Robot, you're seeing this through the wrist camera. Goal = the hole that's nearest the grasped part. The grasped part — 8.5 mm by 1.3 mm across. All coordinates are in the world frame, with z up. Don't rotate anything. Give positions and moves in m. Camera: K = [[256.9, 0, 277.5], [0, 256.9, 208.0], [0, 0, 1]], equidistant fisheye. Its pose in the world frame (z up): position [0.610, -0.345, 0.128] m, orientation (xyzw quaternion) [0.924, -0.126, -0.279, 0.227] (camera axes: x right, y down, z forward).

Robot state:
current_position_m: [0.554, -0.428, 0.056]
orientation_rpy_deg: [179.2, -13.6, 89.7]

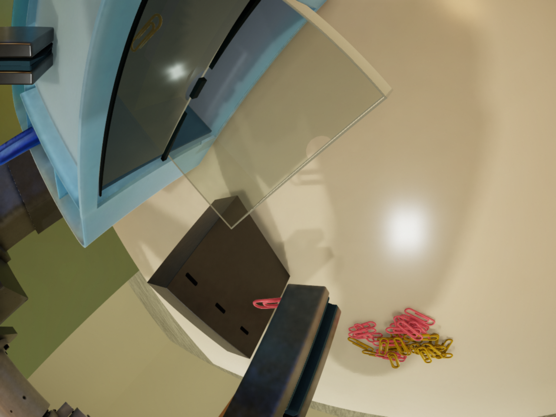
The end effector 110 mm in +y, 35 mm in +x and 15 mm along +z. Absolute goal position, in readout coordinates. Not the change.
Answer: [0.589, -0.318, 0.071]

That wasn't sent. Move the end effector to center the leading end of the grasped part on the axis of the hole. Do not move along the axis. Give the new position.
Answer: [0.554, -0.431, 0.061]
